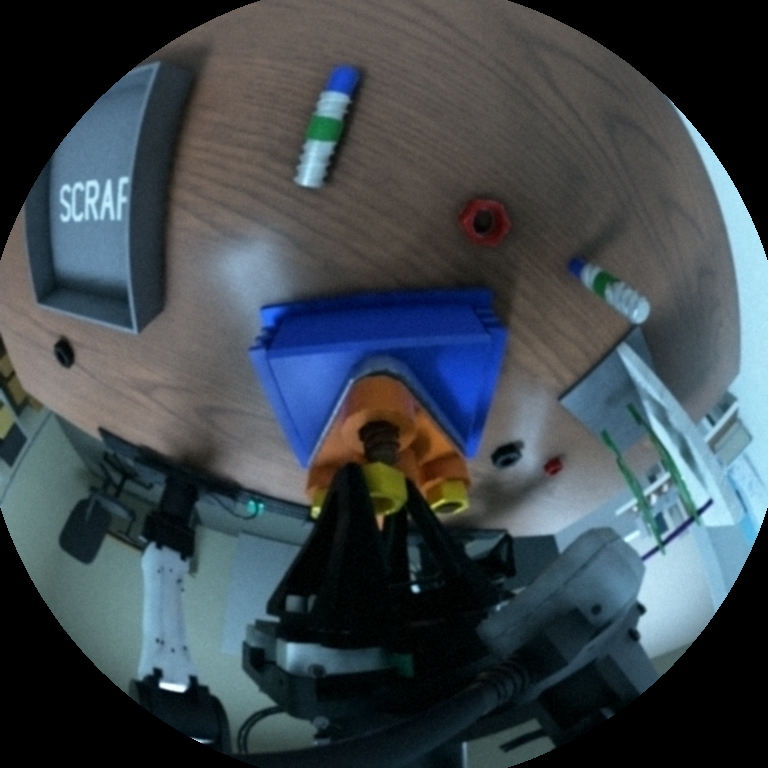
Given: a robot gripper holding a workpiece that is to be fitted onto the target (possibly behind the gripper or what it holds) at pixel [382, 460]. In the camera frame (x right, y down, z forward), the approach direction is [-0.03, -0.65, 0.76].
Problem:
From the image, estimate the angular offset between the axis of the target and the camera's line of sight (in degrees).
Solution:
57 degrees

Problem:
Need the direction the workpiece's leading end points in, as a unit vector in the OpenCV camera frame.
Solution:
[-0.08, -0.66, 0.74]

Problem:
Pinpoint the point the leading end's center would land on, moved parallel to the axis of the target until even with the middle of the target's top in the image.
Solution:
(371, 466)

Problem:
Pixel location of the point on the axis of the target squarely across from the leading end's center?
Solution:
(382, 472)

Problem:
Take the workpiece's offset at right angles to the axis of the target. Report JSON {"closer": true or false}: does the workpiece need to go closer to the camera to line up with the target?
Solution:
{"closer": true}

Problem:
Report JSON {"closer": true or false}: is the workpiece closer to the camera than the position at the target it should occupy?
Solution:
{"closer": false}

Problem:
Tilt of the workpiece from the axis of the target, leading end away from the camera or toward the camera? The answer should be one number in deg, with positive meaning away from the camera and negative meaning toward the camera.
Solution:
-1

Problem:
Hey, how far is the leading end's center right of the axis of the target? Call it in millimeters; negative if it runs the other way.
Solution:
-5.6
